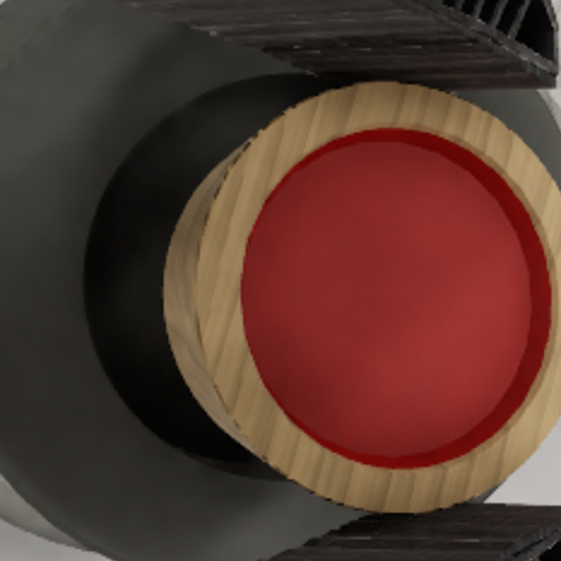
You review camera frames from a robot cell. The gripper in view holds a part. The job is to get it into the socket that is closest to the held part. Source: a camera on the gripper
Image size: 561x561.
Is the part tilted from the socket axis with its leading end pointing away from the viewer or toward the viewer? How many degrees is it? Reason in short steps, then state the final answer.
Leading end at [341, 300]
10 mm back along its center line: [382, 300]
If it were straight, that would be at [375, 313]
The difference has a component of 2.6 px away from the viewer
At about 7.79 px/mm, that's 2.6 / 7.79 = 0.3 mm
Its back end leans asin(0.3 / 10) = 2° that way, so its leading end points toward the viewer
Answer: 2° toward
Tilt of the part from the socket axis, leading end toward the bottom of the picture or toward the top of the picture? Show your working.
Leading end at [341, 300]
10 mm back along its center line: [382, 300]
If it were straight, that would be at [375, 313]
The difference has a component of 14.9 px toward the top of the picture
At about 8.13 px/mm, that's 14.9 / 8.13 = 1.8 mm
Its back end leans asin(1.8 / 10) = 10° that way, so its leading end points toward the bottom of the picture
Answer: Down
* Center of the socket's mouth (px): [309, 282]
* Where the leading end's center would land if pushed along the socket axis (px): [310, 289]
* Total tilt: 11°
